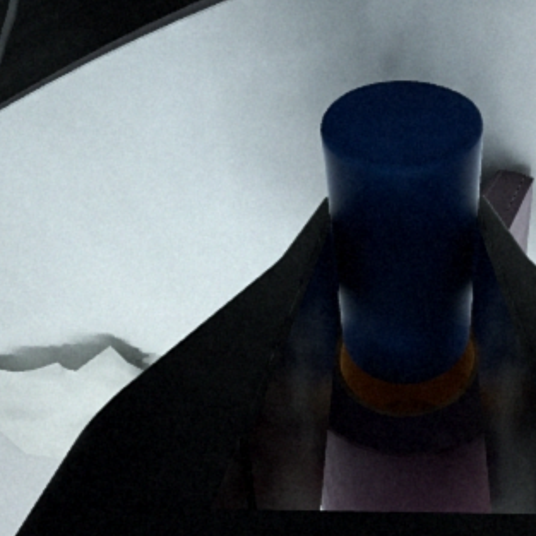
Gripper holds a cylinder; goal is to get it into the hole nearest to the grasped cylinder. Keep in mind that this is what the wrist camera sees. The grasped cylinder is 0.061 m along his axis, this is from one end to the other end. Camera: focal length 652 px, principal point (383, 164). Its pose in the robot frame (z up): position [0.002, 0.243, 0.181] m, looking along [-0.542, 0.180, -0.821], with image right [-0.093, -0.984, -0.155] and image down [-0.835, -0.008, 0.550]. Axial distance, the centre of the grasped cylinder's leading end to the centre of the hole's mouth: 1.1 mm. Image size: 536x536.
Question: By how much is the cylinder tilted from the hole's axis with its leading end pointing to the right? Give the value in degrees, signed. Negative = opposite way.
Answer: -1

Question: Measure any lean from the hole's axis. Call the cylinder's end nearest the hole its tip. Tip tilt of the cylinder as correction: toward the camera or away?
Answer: As correction, the tip should be tilted 4° toward the camera.

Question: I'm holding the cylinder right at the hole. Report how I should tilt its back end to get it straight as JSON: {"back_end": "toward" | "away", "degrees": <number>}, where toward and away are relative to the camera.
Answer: {"back_end": "away", "degrees": 4}

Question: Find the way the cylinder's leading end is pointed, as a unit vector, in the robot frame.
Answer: [-1.00, 0.07, -0.06]

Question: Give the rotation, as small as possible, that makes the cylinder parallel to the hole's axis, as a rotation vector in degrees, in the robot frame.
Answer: [0, 3, 1]

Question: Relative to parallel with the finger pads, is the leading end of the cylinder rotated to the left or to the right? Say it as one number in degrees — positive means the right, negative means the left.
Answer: 0

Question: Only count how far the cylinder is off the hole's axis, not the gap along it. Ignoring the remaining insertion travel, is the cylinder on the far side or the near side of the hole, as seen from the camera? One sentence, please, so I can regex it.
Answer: It is on the far side.

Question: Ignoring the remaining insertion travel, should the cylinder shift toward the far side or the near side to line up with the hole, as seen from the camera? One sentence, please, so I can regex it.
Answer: It should shift toward the near side.
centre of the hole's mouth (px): (407, 354)
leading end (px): (406, 332)
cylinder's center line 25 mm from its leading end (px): (405, 258)
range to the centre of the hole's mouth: 15.8 cm
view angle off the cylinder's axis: 39°
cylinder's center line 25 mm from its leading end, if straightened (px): (403, 253)
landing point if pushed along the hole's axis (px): (406, 336)
